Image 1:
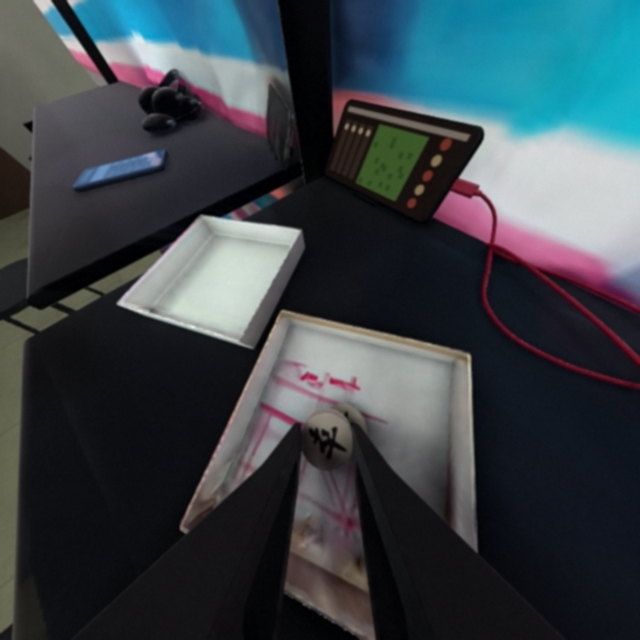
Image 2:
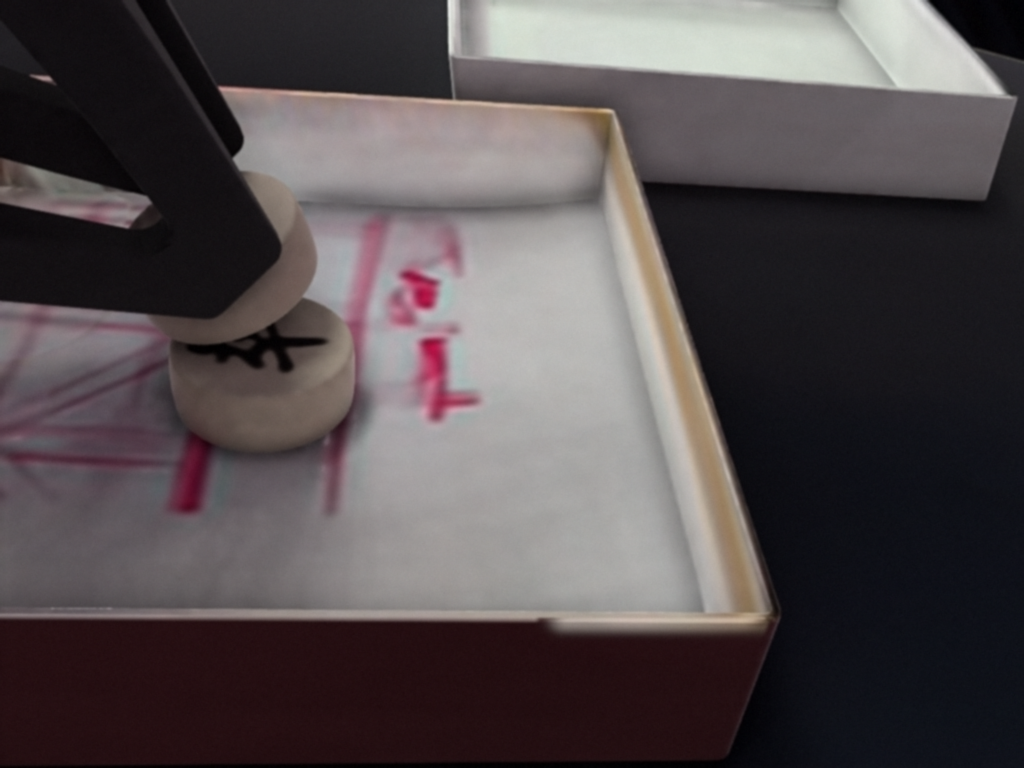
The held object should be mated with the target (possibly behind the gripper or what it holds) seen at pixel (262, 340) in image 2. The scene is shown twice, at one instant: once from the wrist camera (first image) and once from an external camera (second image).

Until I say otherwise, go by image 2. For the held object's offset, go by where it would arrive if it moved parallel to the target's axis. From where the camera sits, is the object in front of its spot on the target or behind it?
behind

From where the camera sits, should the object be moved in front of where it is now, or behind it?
in front

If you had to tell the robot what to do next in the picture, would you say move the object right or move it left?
I'd say move it right.

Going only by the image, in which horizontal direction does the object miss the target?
Leftward

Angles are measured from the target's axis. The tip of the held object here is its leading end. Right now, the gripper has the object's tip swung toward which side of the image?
Right

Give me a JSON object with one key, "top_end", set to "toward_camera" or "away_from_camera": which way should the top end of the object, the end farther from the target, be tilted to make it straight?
{"top_end": "away_from_camera"}
